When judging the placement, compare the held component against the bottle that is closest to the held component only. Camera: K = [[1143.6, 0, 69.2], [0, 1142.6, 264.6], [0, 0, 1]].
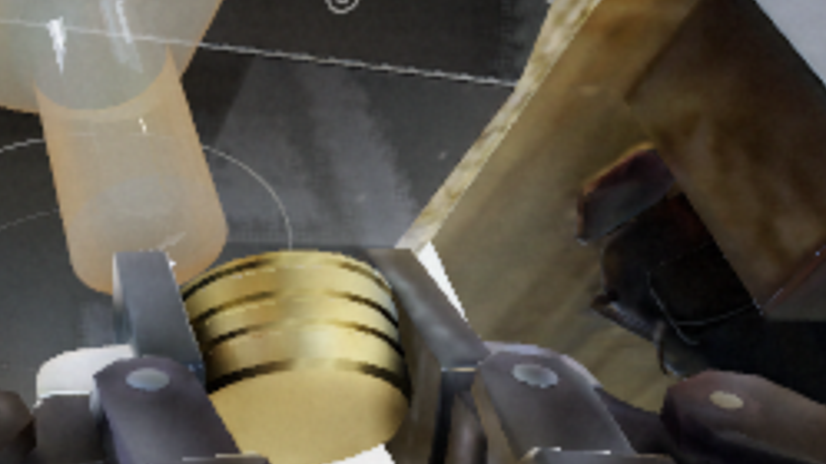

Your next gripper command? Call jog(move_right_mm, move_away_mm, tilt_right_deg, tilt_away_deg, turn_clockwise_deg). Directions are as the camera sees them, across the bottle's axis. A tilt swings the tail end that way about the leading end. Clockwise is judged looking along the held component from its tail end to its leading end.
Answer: jog(-14.8, 7.8, 8, -1, 0)

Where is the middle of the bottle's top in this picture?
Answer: (149, 247)

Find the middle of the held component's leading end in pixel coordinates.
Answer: (276, 314)

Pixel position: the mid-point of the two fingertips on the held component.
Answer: (257, 312)

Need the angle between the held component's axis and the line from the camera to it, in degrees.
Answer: 59°

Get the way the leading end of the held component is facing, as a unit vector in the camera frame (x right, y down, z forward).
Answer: [-0.03, -0.82, 0.57]

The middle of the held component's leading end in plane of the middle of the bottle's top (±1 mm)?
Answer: No

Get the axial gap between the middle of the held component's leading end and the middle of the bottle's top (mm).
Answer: 23.4 mm

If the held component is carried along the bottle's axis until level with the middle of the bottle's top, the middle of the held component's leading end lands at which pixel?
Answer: (233, 188)

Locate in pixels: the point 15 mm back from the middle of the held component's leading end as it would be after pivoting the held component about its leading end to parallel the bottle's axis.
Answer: (308, 408)
